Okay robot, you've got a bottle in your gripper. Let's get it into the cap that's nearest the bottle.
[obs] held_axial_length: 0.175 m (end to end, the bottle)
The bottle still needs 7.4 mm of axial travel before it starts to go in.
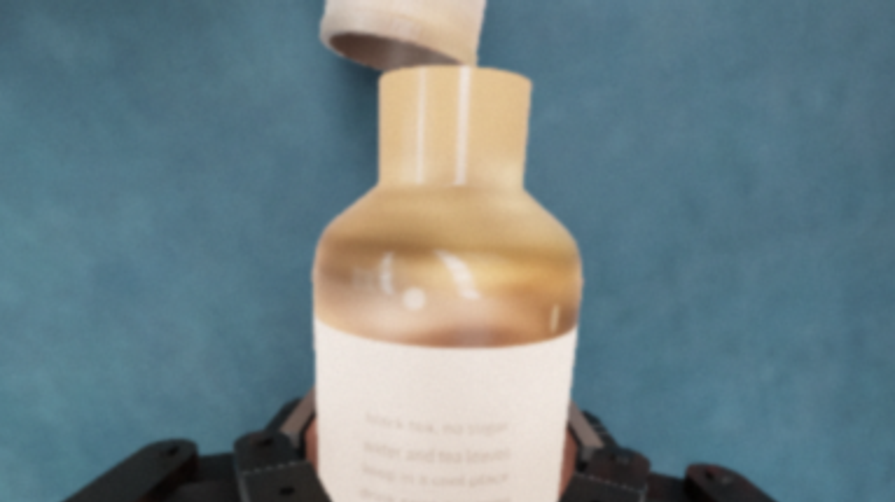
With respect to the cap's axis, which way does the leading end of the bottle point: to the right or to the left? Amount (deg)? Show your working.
Leading end at (455, 83)
50 mm back along its center line: (445, 299)
If it were straight, that would be at (414, 295)
The difference has a component of 31.4 px to the right
At about 3.88 px/mm, that's 31.4 / 3.88 = 8.1 mm
Its back end leans asin(8.1 / 50) = 9° that way, so its leading end points to the left
Answer: Left, 9°
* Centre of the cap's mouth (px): (398, 59)
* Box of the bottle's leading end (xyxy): [380, 65, 530, 97]
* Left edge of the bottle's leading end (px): (379, 79)
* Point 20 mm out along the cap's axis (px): (385, 138)
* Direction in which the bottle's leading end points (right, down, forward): [0.04, -0.95, -0.30]
